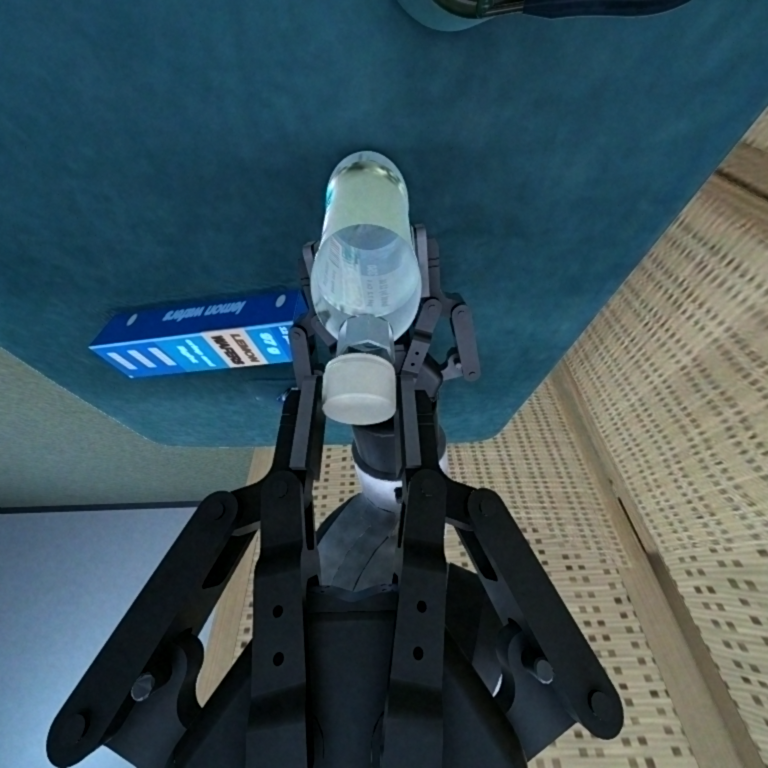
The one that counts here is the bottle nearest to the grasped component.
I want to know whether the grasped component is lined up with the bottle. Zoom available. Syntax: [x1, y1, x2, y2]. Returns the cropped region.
[290, 310, 430, 450]
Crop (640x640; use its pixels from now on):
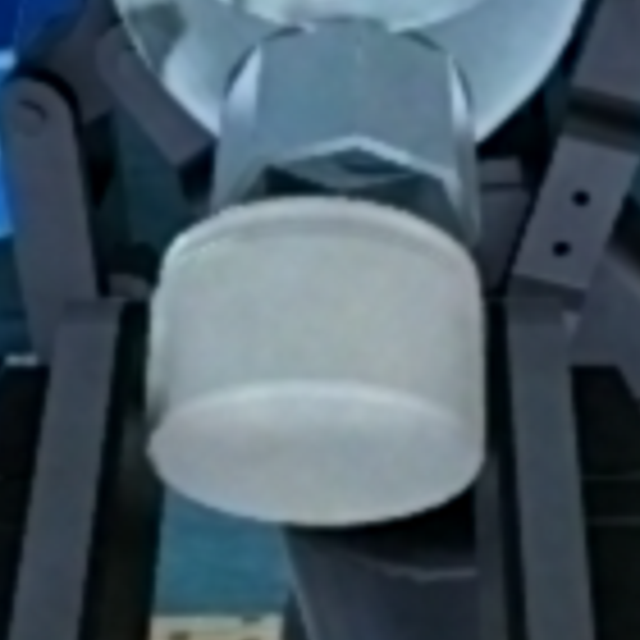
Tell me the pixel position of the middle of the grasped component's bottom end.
x=321, y=285
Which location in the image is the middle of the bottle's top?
x=347, y=230
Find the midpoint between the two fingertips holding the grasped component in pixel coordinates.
x=317, y=406
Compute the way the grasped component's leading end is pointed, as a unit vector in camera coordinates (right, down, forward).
[-0.01, -0.87, 0.48]
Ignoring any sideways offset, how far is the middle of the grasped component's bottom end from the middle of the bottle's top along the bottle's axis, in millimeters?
3.8 mm
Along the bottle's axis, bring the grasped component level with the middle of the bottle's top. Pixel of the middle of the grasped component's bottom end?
x=322, y=254
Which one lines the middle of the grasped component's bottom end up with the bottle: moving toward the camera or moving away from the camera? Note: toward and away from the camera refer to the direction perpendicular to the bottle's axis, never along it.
toward
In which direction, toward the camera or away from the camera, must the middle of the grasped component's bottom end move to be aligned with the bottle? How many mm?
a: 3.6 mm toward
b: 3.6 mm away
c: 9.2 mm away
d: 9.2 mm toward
a
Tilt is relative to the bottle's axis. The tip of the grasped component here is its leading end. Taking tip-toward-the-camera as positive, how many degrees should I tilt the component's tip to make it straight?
-7 degrees
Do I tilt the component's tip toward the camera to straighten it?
No.
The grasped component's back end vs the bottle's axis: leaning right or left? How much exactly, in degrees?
left, 1°
